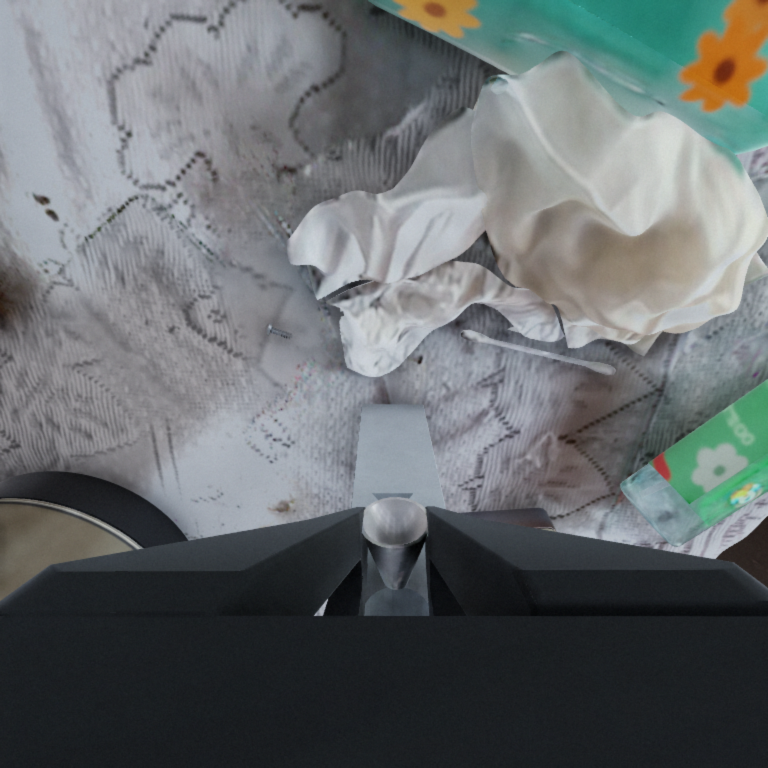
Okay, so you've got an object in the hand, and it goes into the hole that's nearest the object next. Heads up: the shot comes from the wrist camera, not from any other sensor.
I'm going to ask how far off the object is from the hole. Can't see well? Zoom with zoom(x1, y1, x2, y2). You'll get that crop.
zoom(290, 460, 520, 690)
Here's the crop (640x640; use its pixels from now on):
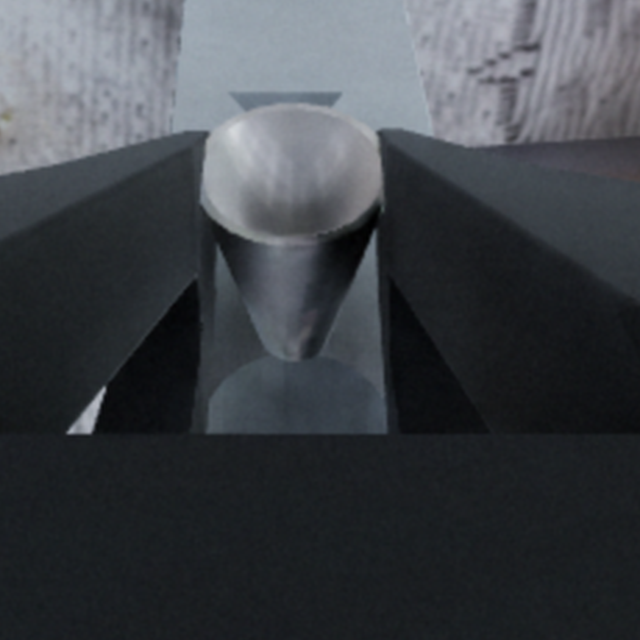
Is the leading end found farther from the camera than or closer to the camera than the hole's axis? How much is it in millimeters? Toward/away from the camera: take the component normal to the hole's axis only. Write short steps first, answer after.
Leading end at [294, 335], hole at [298, 429]
Gap along the axis ≈ 4.6 mm
Pushed straight in, it lands at [293, 376]
Its miss has a component of 53.4 px farther from the camera
Scale that way ≈ 9.81 px/mm
Offset = 53.4 / 9.81 = 5.4 mm
So: 5.4 mm farther
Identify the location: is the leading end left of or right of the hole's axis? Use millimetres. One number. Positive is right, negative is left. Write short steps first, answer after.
Leading end at [294, 335], hole at [298, 429]
Gap along the axis ≈ 4.6 mm
Pushed straight in, it lands at [293, 376]
Its miss has a component of 6.6 px left
Scale that way ≈ 11.73 px/mm
Offset = 6.6 / 11.73 = 0.6 mm
So: -0.6
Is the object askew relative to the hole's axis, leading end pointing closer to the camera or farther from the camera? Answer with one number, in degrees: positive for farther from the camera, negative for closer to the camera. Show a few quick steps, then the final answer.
If it were straight, the object would be seen about 44° from end-on
It's seen about 40° from end-on
Its tail end leans 44 - 40 = 4° closer to the camera, so its leading end points farther from the camera
So: 4
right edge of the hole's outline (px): [396, 434]
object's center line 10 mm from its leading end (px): [295, 249]
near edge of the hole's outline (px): [296, 519]
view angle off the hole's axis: 41 degrees
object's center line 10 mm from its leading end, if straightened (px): [296, 243]
